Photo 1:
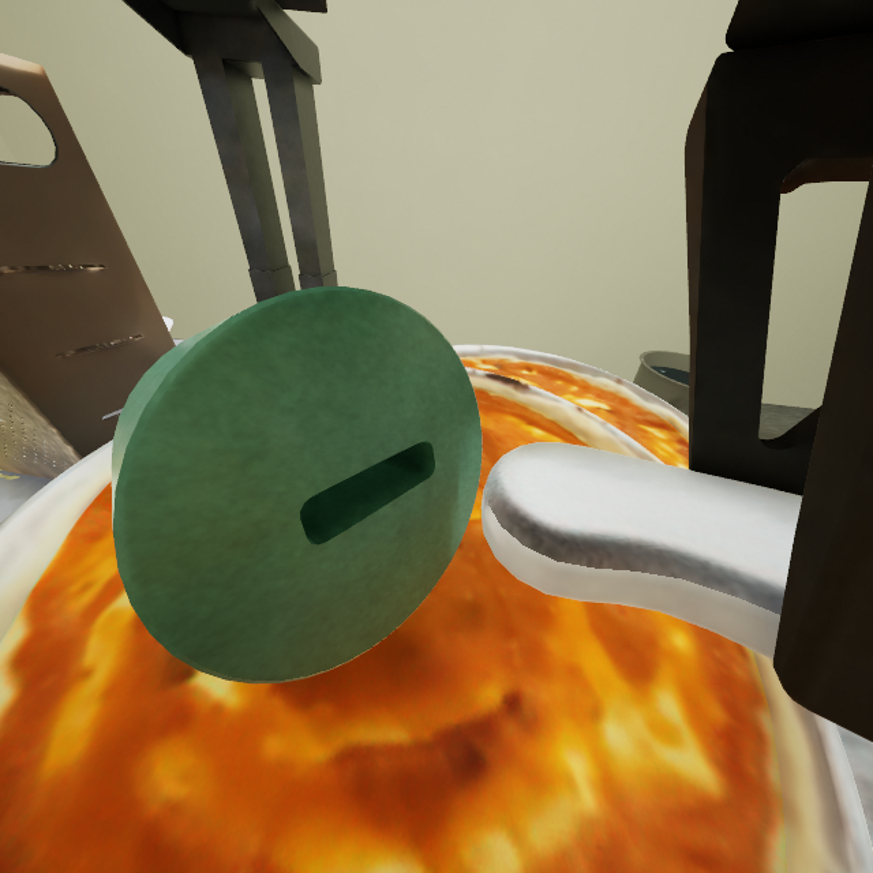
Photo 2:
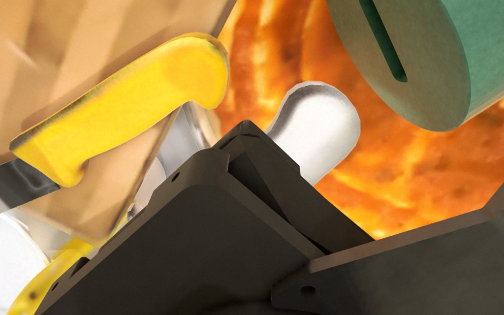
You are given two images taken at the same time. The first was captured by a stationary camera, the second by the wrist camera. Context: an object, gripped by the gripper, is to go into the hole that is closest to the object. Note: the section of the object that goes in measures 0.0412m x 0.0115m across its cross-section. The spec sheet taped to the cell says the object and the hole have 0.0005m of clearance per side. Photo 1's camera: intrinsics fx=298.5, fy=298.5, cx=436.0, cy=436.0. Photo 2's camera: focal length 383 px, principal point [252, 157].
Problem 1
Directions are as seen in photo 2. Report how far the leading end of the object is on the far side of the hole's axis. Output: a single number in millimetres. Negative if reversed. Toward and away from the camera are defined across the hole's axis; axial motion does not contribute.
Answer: 1.7

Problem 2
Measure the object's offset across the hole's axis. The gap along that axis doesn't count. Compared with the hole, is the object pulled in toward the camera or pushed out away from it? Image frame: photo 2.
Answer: Pushed out

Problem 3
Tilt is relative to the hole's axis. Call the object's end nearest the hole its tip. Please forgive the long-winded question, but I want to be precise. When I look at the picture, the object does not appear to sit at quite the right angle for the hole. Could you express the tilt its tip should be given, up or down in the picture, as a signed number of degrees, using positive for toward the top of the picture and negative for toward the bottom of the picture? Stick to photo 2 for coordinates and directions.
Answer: -7°

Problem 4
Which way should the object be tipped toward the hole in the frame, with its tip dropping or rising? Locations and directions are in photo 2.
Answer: dropping

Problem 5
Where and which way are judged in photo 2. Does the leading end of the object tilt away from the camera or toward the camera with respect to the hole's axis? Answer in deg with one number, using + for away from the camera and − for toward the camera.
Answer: -15

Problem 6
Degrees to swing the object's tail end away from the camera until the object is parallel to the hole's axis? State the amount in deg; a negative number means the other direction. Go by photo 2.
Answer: -15

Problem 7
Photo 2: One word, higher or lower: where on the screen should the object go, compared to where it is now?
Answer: higher
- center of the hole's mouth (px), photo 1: [380, 485]
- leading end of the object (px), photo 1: [491, 477]
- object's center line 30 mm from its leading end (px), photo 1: [640, 527]
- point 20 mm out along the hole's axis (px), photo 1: [435, 507]
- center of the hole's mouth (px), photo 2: [383, 40]
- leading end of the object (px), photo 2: [349, 99]
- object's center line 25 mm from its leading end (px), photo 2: [304, 135]
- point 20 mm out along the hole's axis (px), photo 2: [344, 65]
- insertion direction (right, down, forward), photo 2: [0.84, -0.54, -0.01]
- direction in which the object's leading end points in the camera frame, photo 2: [0.74, -0.62, -0.26]
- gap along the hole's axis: 25.9 mm
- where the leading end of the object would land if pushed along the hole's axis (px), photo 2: [398, 67]
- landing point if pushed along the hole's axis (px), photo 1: [415, 457]
